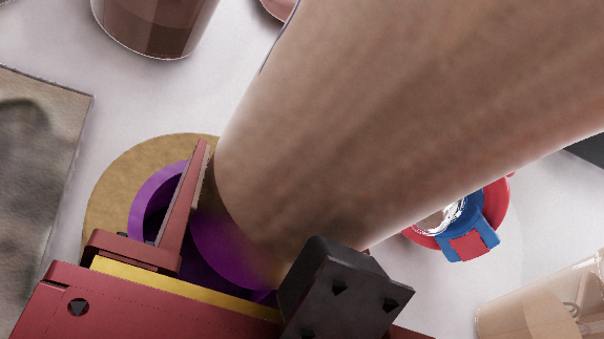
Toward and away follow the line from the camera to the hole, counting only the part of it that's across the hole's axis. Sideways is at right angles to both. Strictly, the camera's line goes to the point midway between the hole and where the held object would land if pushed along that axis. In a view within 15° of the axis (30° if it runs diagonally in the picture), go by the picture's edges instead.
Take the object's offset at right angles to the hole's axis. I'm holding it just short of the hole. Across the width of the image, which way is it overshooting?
To the right.
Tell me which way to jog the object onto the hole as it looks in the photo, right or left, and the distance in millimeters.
Left, 9.0 millimeters
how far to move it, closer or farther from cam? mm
closer, 16.0 mm
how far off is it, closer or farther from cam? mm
farther, 16.0 mm
